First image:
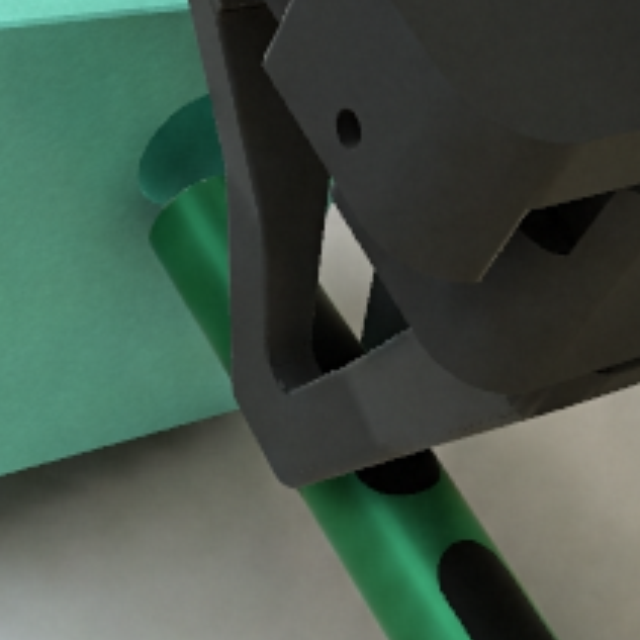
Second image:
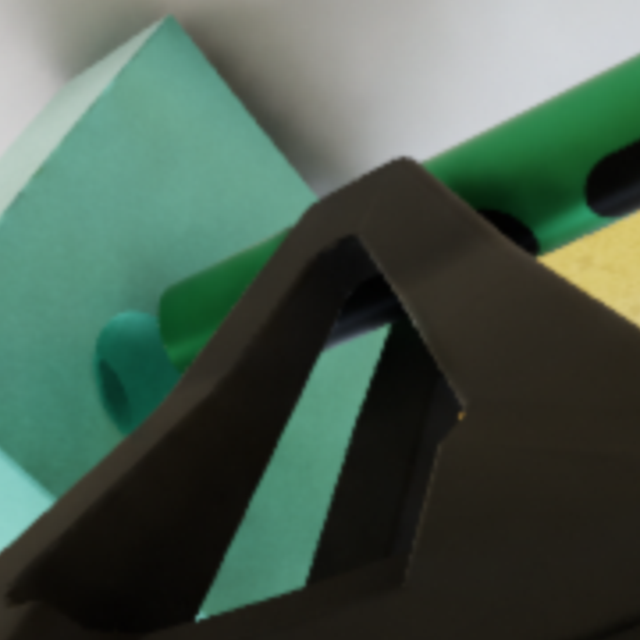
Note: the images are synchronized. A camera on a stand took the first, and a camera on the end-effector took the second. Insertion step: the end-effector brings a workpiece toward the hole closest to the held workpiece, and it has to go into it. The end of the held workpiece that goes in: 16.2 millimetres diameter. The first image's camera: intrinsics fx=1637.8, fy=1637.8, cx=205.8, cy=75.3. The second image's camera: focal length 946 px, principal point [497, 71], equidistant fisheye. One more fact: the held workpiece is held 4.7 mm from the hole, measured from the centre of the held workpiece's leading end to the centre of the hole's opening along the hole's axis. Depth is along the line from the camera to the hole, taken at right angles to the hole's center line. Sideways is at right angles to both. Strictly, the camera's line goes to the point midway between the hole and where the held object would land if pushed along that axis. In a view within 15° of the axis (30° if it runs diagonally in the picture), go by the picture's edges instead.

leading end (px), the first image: [200, 212]
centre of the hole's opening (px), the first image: [201, 148]
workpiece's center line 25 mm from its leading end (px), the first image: [293, 358]
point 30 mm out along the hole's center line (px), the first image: [329, 302]
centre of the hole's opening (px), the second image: [150, 381]
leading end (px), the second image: [195, 338]
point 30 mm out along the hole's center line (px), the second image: [322, 315]
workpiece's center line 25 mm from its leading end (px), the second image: [345, 272]
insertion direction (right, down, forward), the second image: [-0.85, 0.43, 0.32]
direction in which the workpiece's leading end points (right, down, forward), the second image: [-0.87, 0.45, 0.22]
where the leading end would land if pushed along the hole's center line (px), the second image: [172, 348]
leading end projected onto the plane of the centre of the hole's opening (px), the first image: [182, 190]
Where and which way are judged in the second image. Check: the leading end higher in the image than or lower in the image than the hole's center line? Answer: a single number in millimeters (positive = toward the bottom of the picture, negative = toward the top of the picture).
-3
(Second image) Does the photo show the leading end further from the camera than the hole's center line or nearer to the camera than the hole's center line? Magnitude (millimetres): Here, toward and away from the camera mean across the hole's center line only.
6 mm further
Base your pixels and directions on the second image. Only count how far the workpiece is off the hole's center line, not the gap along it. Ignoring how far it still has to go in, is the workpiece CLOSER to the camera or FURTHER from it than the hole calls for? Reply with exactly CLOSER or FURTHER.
FURTHER
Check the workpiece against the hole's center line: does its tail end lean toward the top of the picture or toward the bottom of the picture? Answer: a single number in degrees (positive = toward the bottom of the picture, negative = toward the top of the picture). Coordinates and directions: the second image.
-1
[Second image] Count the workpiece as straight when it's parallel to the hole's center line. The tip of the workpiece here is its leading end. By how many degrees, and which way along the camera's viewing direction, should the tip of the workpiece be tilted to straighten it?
6° away from the camera
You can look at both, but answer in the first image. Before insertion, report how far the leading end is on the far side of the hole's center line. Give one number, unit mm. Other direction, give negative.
5
